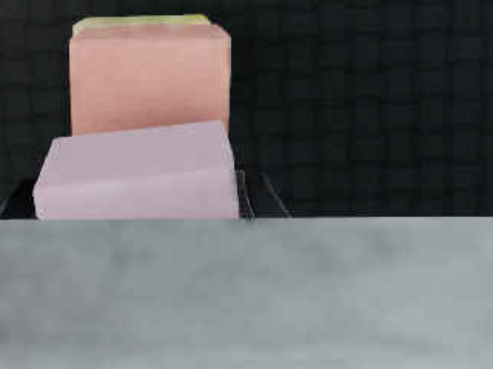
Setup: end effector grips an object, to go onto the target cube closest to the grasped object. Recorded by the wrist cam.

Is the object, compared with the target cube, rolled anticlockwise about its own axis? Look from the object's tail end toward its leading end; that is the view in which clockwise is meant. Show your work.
Across its leading end, its midline runs from (63, 216) to (230, 199)
Matched to the target cube, that would run from (62, 209) to (230, 207)
So it's rolled about 5° anticlockwise
So: Yes
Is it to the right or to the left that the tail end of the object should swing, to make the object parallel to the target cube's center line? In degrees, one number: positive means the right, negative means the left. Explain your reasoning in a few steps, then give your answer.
Leading end at (146, 208)
10 mm back along its center line: (146, 225)
If it were straight, that would be at (145, 222)
The difference has a component of 0.9 px to the right
At about 5.19 px/mm, that's 0.9 / 5.19 = 0.2 mm
Its tail end leans asin(0.2 / 10) = 1° that way, so its leading end points to the left
So: -1
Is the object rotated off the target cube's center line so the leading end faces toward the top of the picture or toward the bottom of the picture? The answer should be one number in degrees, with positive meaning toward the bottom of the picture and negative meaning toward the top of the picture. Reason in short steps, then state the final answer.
Leading end at (146, 208)
10 mm back along its center line: (146, 225)
If it were straight, that would be at (145, 222)
The difference has a component of 3.3 px toward the bottom of the picture
At about 4.99 px/mm, that's 3.3 / 4.99 = 0.7 mm
Its tail end leans asin(0.7 / 10) = 4° that way, so its leading end points toward the top of the picture
So: -4
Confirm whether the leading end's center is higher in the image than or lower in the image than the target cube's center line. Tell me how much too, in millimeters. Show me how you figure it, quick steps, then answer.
Leading end at (146, 208), target cube at (150, 116)
Gap along the axis ≈ 14.9 mm
Pushed straight on, it lands at (147, 190)
Its miss has a component of 73.8 px toward the bottom of the picture
Scale that way ≈ 4.49 px/mm
Offset = 73.8 / 4.49 = 16.4 mm
So: Lower, 16.4 mm
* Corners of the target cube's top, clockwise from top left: (67, 38), (230, 34), (231, 193), (73, 195)
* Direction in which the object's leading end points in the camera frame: [0.06, -0.25, 0.97]
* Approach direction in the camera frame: [0.07, -0.19, 0.98]
